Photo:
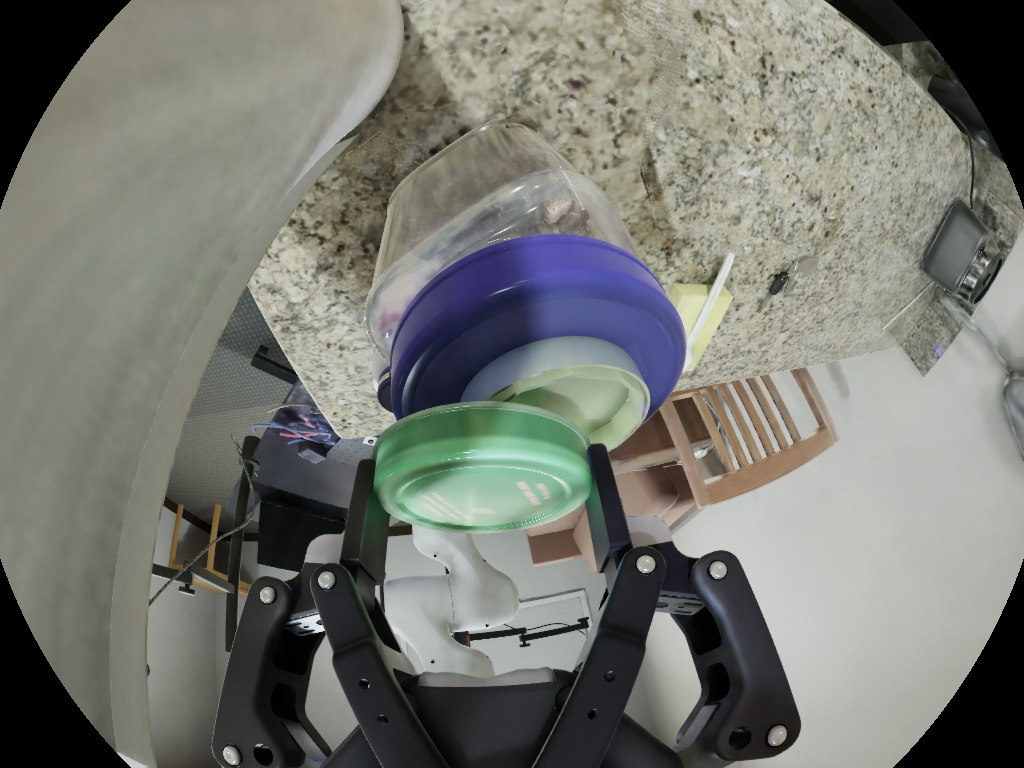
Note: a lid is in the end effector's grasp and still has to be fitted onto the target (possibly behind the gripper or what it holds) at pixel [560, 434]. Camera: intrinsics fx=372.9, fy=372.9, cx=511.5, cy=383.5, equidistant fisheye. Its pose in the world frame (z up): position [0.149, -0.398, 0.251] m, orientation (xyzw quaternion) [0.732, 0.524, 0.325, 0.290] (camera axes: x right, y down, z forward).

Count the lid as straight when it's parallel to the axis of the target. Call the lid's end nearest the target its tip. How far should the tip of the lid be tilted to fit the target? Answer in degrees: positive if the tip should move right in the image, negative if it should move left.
-6°
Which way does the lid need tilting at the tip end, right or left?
Left
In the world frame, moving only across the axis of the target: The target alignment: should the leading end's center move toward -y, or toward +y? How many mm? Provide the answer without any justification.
+y, 27.7 mm
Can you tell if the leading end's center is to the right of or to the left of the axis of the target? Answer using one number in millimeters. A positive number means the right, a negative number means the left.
-28.1
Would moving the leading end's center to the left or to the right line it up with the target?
Right
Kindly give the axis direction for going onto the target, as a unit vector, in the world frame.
[0.00, 0.00, -1.00]
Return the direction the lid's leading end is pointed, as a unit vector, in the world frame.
[0.02, 0.10, -0.99]
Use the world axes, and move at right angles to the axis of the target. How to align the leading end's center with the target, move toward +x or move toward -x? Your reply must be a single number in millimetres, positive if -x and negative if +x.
-4.9
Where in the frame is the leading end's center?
[482, 464]
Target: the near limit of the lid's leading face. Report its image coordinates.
[455, 401]
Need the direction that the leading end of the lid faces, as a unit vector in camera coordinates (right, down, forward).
[-0.07, -0.78, 0.62]
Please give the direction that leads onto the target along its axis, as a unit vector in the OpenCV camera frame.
[-0.17, -0.76, 0.62]
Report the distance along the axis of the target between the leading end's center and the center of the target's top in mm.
5.8 mm
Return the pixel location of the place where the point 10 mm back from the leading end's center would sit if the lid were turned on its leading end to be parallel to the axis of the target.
[486, 491]
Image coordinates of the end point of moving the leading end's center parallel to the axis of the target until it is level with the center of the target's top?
[480, 449]
